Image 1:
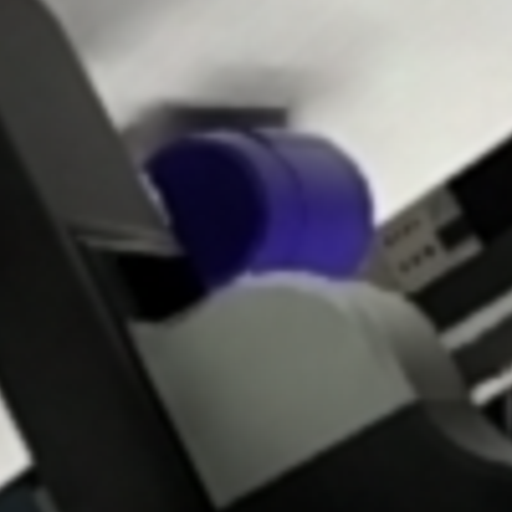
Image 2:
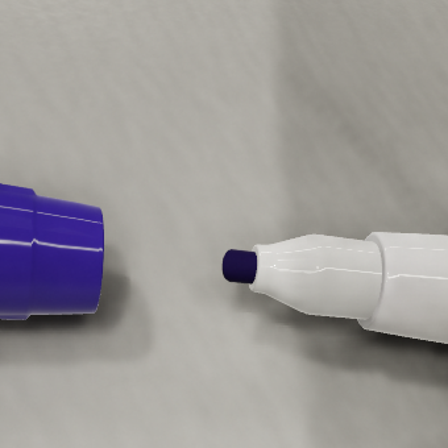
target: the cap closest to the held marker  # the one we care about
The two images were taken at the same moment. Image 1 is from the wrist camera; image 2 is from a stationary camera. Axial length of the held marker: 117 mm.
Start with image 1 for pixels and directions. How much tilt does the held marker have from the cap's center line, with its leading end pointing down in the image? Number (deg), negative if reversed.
1
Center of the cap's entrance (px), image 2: (97, 260)
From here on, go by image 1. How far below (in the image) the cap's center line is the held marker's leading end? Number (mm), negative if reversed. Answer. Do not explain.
2.2
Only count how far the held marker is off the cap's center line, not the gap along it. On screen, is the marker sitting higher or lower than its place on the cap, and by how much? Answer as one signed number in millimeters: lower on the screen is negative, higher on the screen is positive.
-2.2 mm
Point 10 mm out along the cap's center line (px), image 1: (155, 212)
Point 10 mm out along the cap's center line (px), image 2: (177, 267)
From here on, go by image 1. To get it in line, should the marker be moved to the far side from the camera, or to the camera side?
To the far side from the camera, 2.7 mm.
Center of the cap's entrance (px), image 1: (196, 213)
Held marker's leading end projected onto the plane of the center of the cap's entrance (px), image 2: (100, 253)
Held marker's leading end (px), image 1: (162, 237)
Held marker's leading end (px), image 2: (220, 264)
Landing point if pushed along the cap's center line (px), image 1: (222, 238)
